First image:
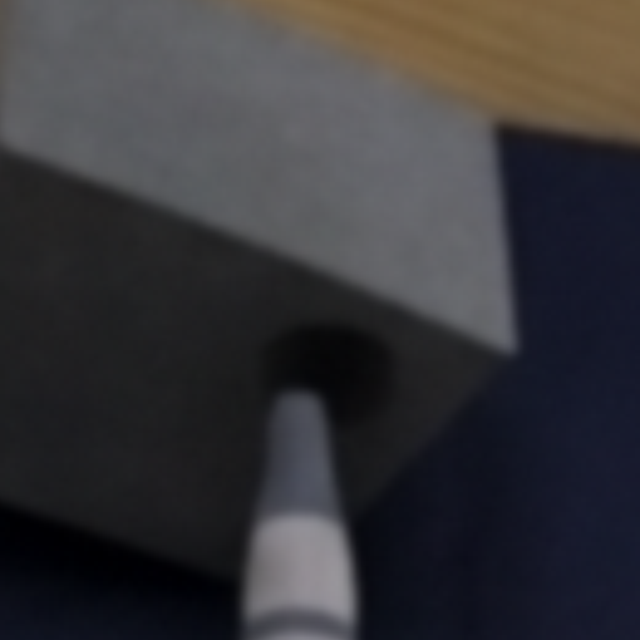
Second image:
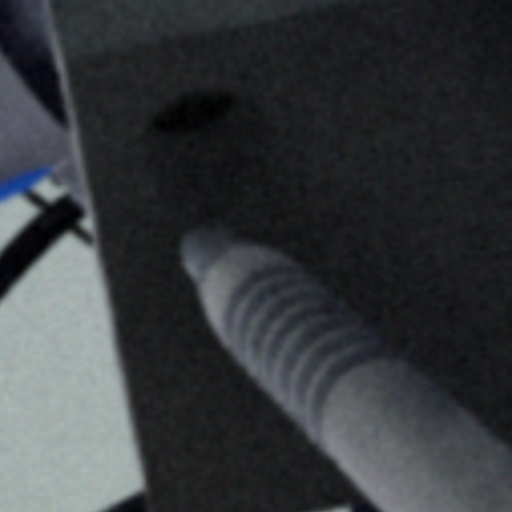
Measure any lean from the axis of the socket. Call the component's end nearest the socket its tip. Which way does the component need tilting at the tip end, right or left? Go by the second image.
Right

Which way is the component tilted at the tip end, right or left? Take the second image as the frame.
Left

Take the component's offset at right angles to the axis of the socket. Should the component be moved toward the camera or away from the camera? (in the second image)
toward the camera

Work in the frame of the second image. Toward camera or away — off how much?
4.2 mm away from the camera.

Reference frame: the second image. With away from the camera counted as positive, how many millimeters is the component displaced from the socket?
4.2 mm

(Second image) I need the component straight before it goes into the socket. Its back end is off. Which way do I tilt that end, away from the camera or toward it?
Away from the camera.

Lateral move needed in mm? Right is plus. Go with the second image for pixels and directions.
3.3 mm

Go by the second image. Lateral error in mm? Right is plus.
-3.3 mm
